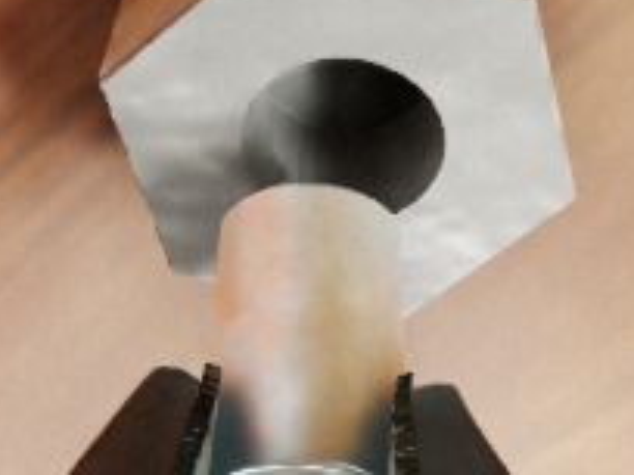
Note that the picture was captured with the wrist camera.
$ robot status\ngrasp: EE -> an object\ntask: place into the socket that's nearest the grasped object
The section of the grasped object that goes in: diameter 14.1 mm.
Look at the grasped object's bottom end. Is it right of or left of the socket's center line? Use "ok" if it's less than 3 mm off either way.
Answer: ok
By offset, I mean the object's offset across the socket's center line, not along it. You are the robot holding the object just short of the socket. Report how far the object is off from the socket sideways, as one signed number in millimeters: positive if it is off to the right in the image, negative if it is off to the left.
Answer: -2.1 mm
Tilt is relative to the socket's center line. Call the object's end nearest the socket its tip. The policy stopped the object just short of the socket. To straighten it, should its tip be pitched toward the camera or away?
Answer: Its tip should be pitched away from the camera.
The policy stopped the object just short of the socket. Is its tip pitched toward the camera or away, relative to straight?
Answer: Its tip is pitched toward the camera.
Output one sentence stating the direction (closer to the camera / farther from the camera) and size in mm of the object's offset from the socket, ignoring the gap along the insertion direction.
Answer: The object is 4.5 mm farther from the camera.
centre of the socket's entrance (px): [342, 144]
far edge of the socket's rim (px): [338, 225]
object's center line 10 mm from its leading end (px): [305, 352]
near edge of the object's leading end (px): [313, 179]
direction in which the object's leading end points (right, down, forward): [0.01, -0.70, 0.71]
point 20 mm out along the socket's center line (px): [336, 331]
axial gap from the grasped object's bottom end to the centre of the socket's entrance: 4.8 mm
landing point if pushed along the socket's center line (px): [313, 189]
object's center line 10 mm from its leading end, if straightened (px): [305, 325]
